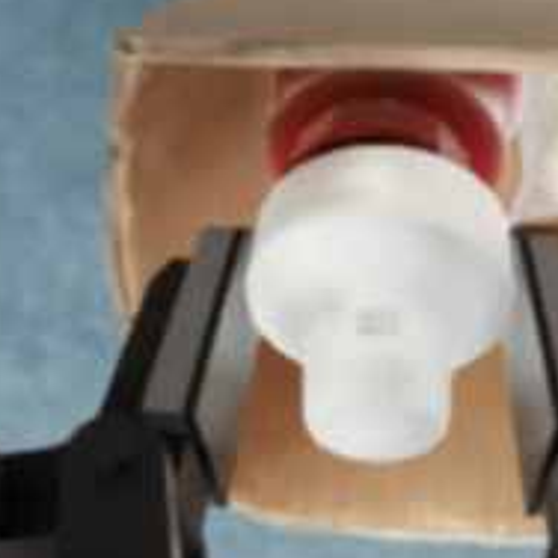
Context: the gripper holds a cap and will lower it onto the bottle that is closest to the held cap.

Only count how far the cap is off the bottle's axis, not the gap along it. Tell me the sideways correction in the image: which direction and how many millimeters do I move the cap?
Left, 2.1 mm

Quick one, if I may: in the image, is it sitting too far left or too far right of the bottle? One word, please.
right

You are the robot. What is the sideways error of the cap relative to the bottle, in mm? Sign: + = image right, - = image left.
+2.1 mm

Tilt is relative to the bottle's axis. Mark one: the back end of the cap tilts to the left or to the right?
right

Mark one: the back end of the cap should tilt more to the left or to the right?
left

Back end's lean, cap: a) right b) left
a

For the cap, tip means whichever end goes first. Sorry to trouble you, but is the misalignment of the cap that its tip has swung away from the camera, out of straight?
No

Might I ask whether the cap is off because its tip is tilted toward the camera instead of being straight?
Yes
